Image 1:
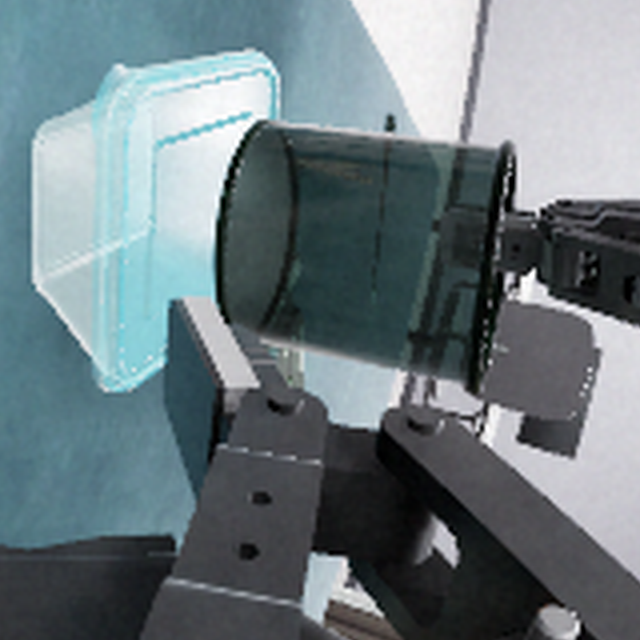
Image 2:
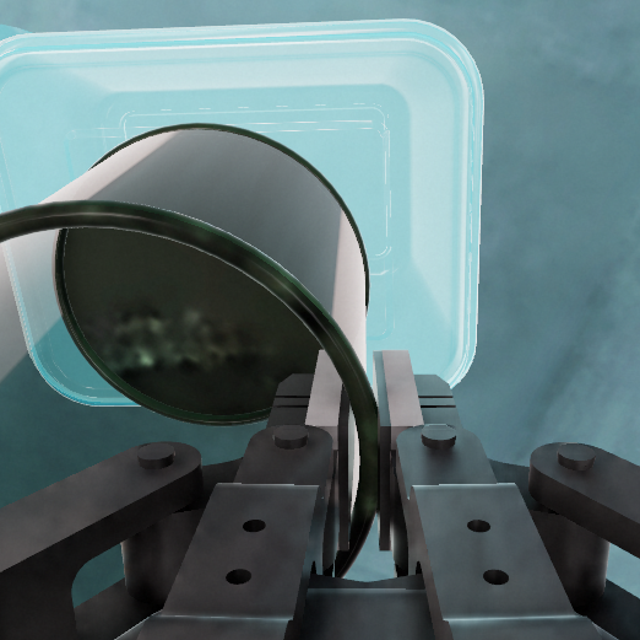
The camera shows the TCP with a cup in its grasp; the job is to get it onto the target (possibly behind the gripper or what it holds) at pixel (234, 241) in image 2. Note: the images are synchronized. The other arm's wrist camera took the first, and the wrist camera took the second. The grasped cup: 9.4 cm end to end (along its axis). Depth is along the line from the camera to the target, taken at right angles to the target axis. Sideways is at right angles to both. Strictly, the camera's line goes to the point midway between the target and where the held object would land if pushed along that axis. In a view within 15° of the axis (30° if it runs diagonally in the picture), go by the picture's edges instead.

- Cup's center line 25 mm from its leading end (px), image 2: [195, 316]

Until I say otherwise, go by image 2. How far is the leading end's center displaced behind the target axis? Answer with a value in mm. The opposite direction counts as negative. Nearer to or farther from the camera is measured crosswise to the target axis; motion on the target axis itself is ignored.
4.5

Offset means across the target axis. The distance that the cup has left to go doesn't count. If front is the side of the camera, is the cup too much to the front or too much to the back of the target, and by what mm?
Too much to the back, 4.5 mm.
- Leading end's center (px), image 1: [255, 230]
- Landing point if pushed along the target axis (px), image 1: [204, 220]
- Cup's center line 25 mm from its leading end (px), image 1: [318, 239]

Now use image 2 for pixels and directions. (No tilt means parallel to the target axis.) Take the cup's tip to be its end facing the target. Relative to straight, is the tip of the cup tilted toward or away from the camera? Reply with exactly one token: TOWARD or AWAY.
AWAY
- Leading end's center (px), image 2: [213, 282]
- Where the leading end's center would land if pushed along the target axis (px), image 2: [228, 254]
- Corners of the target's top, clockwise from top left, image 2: [59, 132], [387, 121], [392, 340], [102, 344]
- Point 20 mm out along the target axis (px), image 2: [221, 266]
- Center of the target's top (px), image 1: [207, 209]
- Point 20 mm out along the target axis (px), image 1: [254, 218]

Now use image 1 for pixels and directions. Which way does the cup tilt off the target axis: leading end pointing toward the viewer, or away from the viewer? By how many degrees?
1.0° toward

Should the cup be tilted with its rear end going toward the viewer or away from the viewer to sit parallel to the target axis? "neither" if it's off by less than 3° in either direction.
neither
